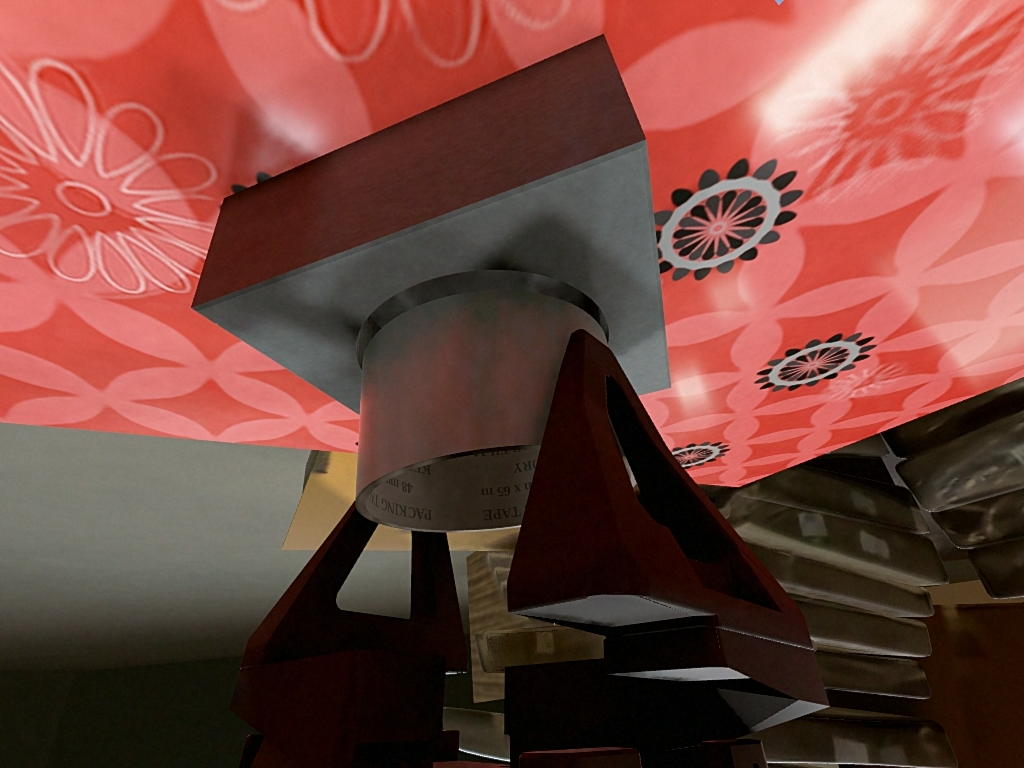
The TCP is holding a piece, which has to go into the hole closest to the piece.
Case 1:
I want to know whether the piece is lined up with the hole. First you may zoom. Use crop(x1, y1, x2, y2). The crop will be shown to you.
crop(210, 120, 690, 600)
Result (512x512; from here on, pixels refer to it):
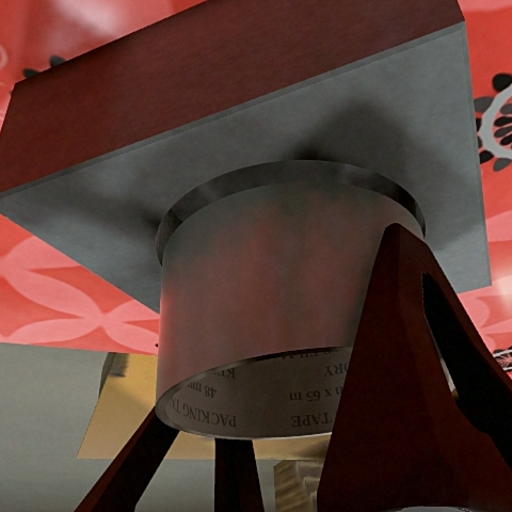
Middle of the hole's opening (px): (294, 253)
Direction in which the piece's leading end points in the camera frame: [-0.11, -0.87, 0.49]
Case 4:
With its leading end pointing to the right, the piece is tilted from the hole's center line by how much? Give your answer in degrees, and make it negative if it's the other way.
-1
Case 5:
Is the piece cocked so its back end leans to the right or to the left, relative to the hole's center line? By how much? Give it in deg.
1° right
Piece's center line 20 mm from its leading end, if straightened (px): (301, 322)
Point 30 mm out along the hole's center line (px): (301, 339)
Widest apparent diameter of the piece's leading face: 262 px
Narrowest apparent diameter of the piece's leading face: 139 px
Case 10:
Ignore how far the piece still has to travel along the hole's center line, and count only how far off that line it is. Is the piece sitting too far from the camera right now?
Yes
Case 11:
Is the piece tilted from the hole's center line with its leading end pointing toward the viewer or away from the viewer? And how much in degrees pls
0°
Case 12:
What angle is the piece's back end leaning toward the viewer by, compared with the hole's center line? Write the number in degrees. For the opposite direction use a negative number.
0
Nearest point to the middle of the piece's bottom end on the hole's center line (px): (294, 261)
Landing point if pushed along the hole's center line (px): (295, 259)
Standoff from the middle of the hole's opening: 3.0 mm
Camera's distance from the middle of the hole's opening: 16.0 cm
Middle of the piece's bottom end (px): (296, 267)
